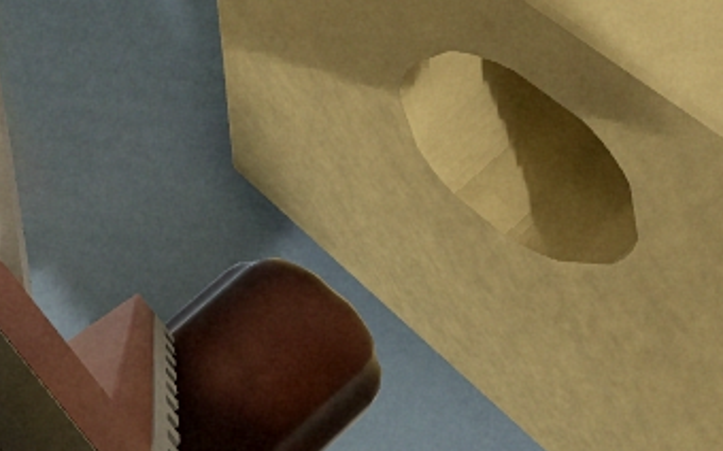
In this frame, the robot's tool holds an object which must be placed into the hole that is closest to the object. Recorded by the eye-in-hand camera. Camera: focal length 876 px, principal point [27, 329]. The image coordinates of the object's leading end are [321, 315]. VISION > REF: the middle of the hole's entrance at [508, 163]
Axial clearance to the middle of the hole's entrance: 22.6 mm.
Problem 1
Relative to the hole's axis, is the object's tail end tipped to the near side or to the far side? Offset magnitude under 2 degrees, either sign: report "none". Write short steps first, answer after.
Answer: If it were straight, the object would be seen about 77° from end-on
It's seen about 66° from end-on
Its tail end leans 77 - 66 = 11° to the near side, so its leading end points to the far side
Final answer: near side
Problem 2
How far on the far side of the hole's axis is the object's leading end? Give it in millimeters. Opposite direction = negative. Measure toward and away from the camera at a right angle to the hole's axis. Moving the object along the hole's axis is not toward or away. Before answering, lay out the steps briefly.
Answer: Leading end at [321, 315], hole at [508, 163]
Gap along the axis ≈ 22.6 mm
Pushed straight in, it lands at [446, 204]
Its miss has a component of 72.2 px to the far side
Scale that way ≈ 3.63 px/mm
Offset = 72.2 / 3.63 = 19.9 mm
Final answer: 19.9
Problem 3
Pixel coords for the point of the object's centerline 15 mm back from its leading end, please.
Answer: [243, 385]
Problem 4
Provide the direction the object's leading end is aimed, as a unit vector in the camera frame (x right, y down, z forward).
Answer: [0.76, -0.63, 0.17]
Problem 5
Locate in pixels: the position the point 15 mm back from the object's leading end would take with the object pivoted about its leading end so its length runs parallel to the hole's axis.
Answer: [239, 387]
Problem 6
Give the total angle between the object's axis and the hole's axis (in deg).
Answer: 11
